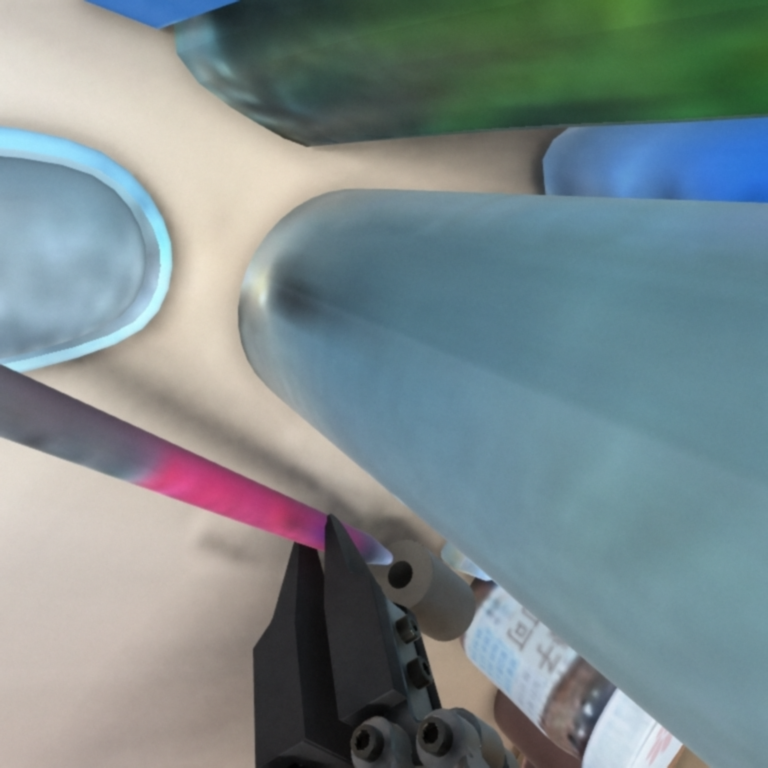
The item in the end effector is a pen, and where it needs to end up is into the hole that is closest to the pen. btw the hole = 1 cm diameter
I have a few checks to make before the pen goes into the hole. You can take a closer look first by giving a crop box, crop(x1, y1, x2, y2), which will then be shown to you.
crop(330, 520, 430, 620)
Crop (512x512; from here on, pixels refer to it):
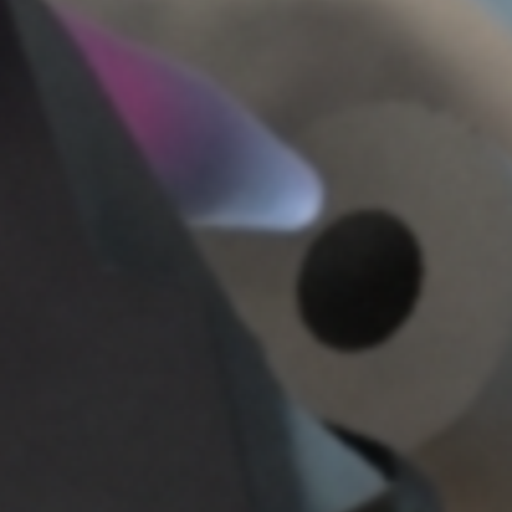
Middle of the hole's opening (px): [359, 279]
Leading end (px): [293, 195]
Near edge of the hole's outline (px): [409, 316]
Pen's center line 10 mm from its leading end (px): [229, 169]
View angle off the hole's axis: 34 deg
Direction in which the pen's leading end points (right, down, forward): [0.42, 0.42, 0.80]
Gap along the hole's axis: 11.7 mm
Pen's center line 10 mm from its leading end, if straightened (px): [220, 142]
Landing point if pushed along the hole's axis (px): [373, 254]

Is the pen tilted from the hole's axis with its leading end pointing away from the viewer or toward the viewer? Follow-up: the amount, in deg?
10 deg away

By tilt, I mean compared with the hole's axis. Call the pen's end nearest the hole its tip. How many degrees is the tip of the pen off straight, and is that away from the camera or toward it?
10°, away from the camera
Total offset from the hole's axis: 2.0 mm
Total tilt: 12 deg
